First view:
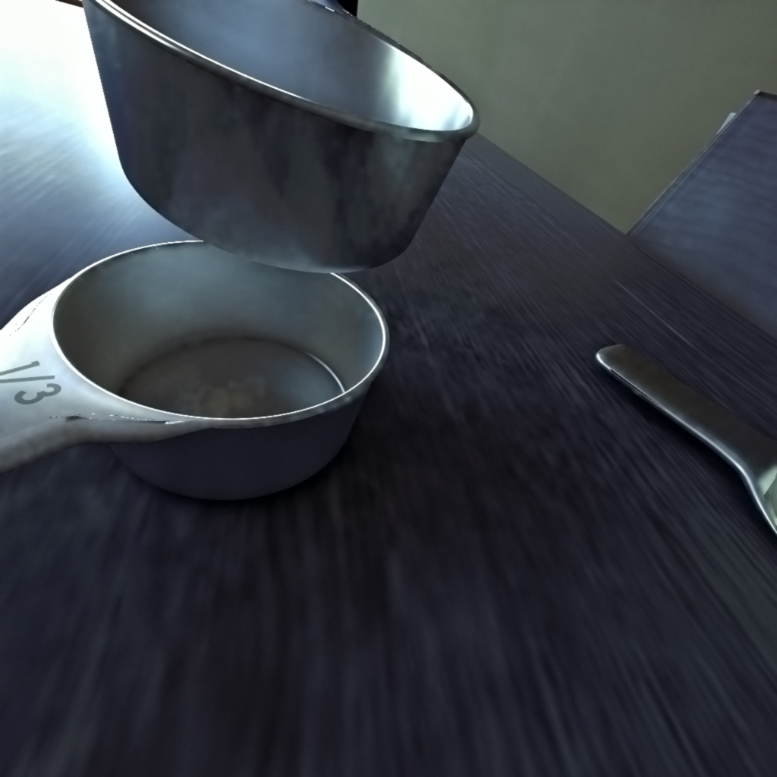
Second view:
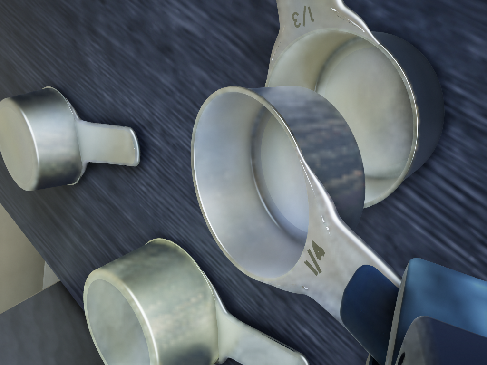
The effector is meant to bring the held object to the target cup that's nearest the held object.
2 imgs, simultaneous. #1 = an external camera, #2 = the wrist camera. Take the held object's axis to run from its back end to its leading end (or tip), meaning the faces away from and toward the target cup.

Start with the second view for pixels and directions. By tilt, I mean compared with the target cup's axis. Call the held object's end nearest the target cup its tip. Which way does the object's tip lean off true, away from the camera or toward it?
Toward
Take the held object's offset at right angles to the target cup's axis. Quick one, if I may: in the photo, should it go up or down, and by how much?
Up, 12.3 mm
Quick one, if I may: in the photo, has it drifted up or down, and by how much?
Down, 12.3 mm
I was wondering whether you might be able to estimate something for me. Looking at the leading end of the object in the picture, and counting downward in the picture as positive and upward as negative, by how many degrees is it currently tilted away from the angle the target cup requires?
+3.2°
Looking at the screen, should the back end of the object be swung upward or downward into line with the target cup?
downward
